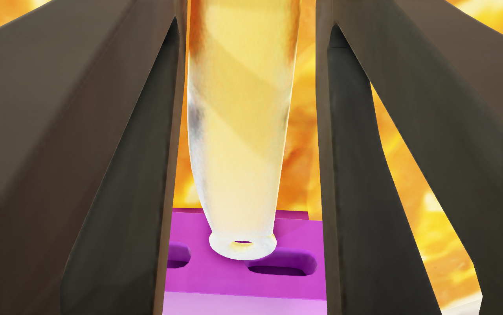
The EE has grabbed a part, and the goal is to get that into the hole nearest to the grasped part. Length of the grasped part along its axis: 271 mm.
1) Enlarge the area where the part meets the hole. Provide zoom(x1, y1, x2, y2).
zoom(120, 85, 350, 315)
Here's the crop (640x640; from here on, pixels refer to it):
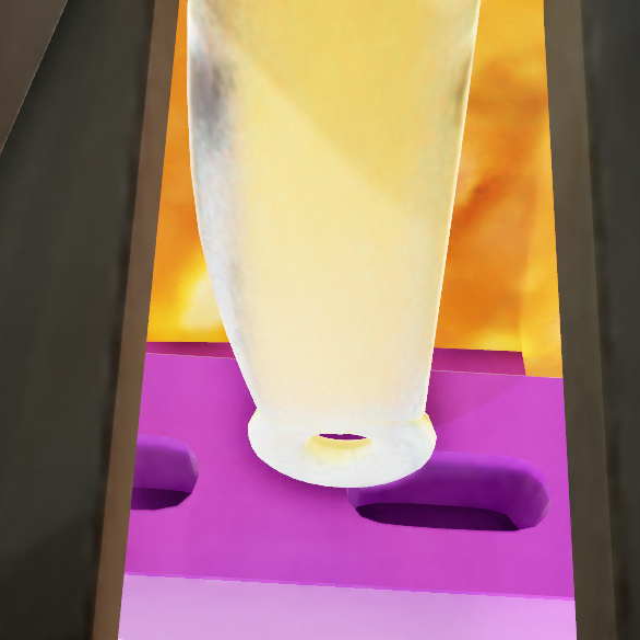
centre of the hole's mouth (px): (448, 489)
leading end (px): (341, 477)
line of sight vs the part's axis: 26°
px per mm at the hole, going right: 7.9
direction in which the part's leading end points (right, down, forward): [-0.02, 0.63, 0.77]
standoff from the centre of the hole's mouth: 3.2 mm
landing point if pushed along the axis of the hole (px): (340, 484)
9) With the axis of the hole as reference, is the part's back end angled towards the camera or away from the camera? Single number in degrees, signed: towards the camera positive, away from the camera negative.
-8
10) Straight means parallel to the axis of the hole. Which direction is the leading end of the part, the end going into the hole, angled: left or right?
right
